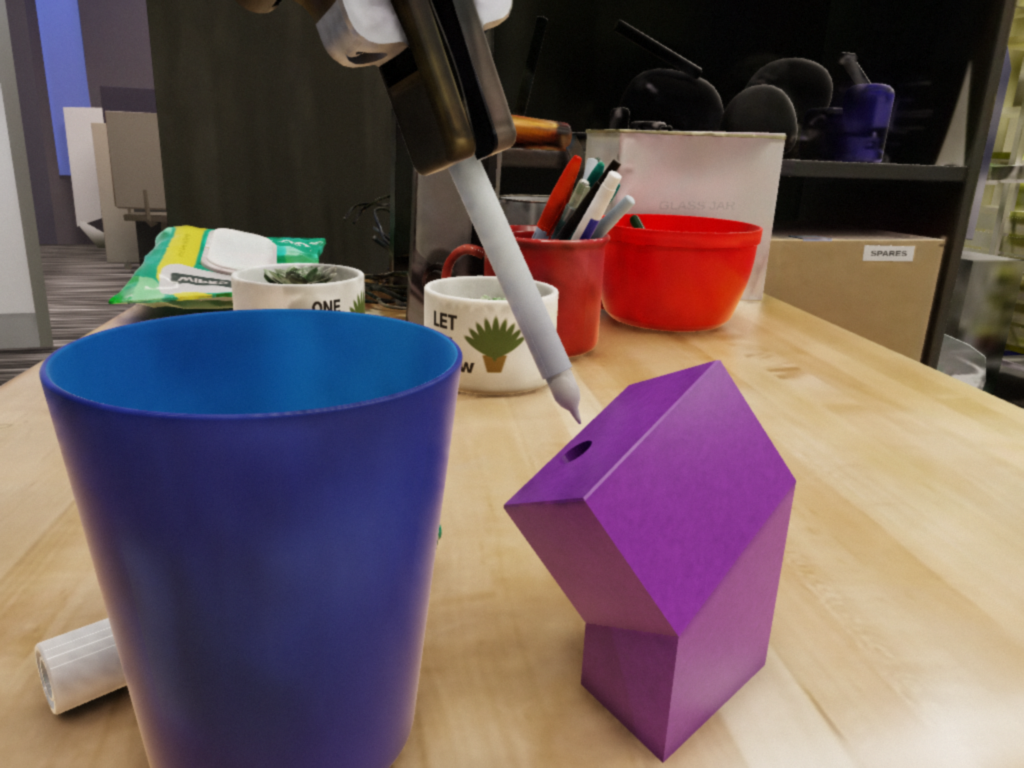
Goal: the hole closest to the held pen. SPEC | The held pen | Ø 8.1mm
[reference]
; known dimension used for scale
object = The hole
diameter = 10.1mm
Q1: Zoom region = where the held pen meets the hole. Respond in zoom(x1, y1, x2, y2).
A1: zoom(460, 310, 660, 510)
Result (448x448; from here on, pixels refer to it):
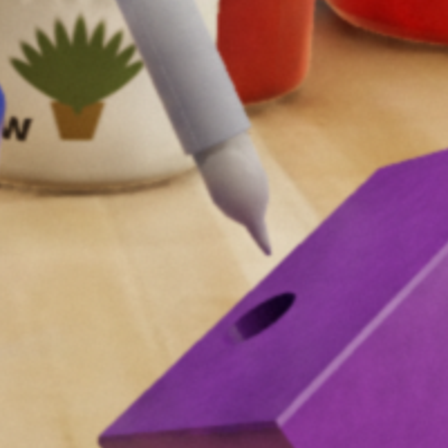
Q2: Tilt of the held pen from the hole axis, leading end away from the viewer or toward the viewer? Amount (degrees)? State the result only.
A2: toward, 6 deg
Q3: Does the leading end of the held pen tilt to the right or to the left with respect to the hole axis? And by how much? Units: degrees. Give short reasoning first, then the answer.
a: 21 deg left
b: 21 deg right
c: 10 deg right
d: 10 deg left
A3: Leading end at (269, 254)
30 mm back along its center line: (159, 9)
If it were straight, that would be at (119, 33)
The difference has a component of 47.5 px to the right
At about 9.1 px/mm, that's 47.5 / 9.1 = 5.2 mm
Its back end leans asin(5.2 / 30) = 10° that way, so its leading end points to the left
Answer: d
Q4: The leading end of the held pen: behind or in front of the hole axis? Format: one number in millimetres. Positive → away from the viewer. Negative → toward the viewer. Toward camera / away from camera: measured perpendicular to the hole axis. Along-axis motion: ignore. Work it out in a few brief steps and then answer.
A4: Leading end at (269, 254), hole at (258, 318)
Gap along the axis ≈ 6.9 mm
Pushed straight in, it lands at (302, 304)
Its miss has a component of 12.2 px toward the viewer
Scale that way ≈ 2.48 px/mm
Offset = 12.2 / 2.48 = 4.9 mm
Answer: -4.9
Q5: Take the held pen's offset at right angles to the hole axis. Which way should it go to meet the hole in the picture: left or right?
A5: Left
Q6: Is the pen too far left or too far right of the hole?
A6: right
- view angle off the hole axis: 74 deg
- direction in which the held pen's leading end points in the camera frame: [0.41, 0.91, 0.06]
